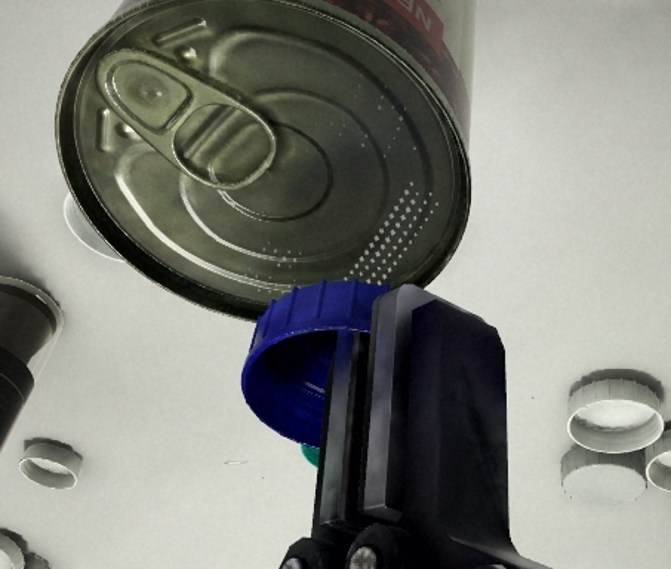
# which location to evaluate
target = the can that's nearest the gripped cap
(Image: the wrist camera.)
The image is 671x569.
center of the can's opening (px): (261, 190)
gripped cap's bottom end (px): (356, 347)
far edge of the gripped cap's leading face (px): (336, 403)
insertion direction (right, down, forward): [0.13, -0.71, 0.69]
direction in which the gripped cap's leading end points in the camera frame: [0.09, -0.73, 0.68]
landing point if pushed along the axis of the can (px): (364, 300)
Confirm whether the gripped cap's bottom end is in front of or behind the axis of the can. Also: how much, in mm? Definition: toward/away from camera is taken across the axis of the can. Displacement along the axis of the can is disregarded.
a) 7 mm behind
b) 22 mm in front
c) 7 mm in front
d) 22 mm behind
d
